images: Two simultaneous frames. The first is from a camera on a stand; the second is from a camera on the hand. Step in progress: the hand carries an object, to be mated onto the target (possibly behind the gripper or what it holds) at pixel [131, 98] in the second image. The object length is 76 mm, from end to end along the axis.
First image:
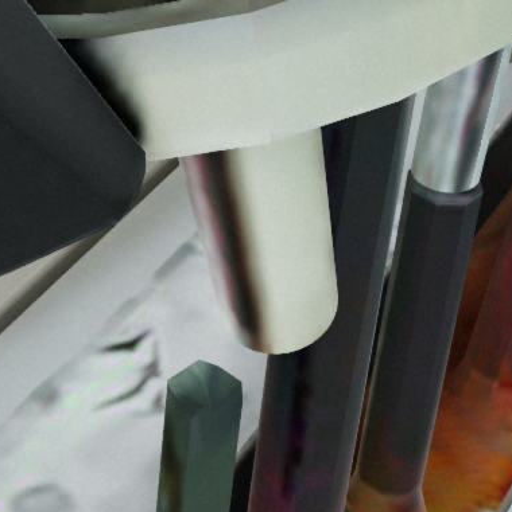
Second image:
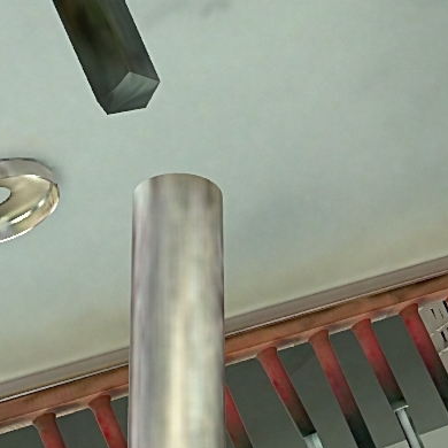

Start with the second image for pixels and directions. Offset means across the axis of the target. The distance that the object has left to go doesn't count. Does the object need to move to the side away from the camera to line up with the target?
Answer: No

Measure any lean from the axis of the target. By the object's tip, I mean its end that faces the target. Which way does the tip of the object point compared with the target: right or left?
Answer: Right

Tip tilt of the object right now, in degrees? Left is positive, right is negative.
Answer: -19°

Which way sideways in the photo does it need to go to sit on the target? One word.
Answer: left

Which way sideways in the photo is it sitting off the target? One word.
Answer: right

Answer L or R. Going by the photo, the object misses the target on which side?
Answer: R

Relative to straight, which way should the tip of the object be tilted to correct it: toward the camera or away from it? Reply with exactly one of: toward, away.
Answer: toward
